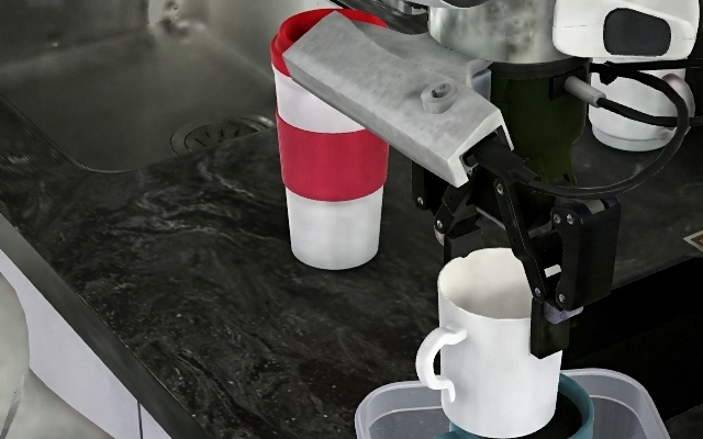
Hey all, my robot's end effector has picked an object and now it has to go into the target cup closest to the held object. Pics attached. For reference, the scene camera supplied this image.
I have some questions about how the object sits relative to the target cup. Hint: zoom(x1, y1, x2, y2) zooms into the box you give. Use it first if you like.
zoom(360, 169, 630, 439)
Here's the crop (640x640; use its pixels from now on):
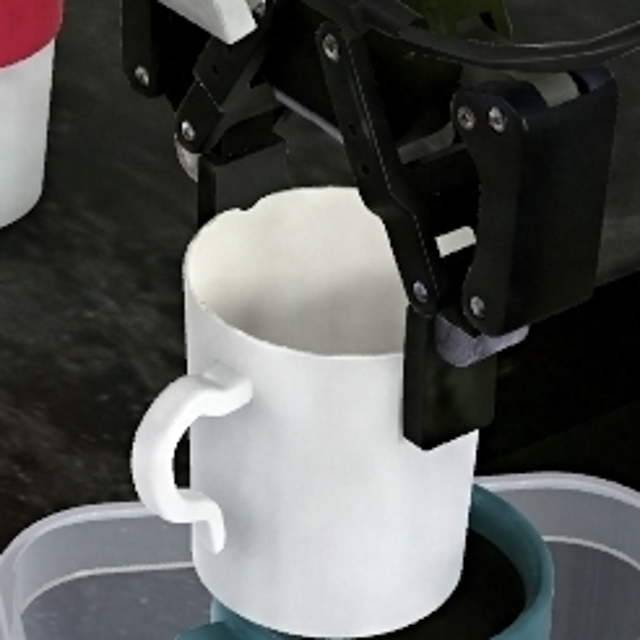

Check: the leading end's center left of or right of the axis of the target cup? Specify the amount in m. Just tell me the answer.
0.0138 m left

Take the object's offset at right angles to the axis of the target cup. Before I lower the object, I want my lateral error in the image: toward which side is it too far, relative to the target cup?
The left.

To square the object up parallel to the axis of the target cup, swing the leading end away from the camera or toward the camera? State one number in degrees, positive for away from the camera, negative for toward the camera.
-0.5
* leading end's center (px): (326, 555)
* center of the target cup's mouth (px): (384, 559)
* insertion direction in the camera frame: [0.00, 0.86, 0.51]
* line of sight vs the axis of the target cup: 53.0°
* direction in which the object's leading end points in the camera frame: [0.01, 0.86, 0.51]
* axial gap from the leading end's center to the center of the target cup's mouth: 0.0012 m
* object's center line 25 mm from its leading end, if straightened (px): (331, 470)
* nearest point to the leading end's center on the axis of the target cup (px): (384, 555)
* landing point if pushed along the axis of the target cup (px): (326, 558)
